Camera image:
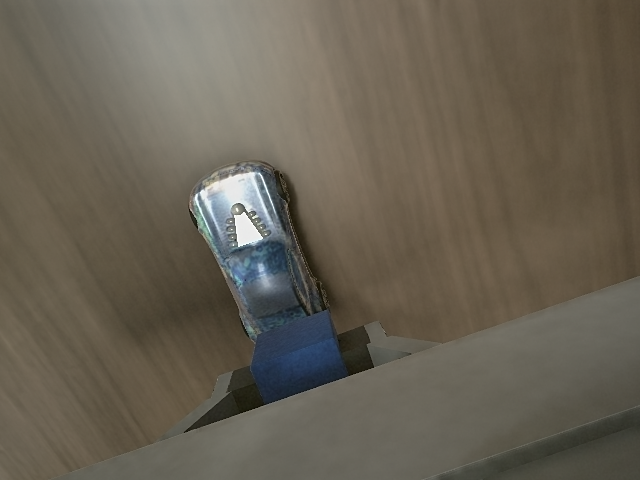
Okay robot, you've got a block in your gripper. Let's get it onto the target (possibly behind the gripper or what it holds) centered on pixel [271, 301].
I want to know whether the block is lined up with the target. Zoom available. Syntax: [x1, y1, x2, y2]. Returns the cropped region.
[190, 200, 420, 430]
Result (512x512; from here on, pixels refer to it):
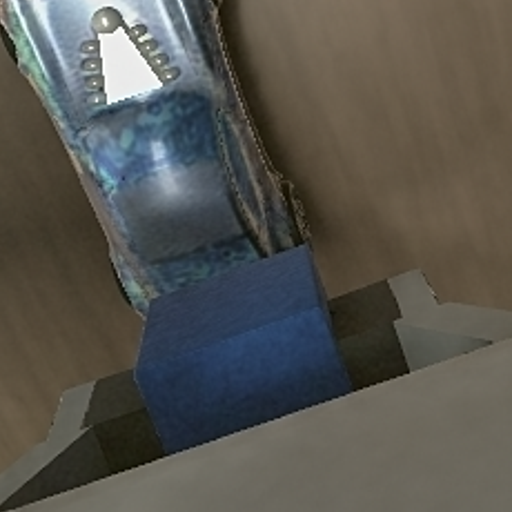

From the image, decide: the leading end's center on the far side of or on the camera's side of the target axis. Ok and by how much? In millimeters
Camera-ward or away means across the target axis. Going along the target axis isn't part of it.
11 mm to the far side

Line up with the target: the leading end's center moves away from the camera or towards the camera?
towards

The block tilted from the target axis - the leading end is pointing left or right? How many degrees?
0 deg

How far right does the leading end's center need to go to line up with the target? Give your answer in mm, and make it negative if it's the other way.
-12

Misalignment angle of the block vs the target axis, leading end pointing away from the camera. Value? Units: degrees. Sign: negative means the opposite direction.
+13

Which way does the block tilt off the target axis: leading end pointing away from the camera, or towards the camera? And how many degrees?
13 deg away

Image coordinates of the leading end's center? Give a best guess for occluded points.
x=256, y=345

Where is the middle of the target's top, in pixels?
x=180, y=224

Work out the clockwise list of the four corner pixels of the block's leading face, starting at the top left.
x=147, y=298, x=307, y=241, x=362, y=389, x=207, y=445

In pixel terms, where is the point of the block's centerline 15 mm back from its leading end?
x=259, y=391

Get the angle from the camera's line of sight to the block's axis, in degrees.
24

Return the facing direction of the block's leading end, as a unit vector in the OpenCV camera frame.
[-0.05, -0.18, 0.98]

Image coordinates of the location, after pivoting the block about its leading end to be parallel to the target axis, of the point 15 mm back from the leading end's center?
x=258, y=413

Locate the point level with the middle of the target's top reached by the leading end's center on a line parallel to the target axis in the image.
x=254, y=286

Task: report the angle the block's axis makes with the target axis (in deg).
13
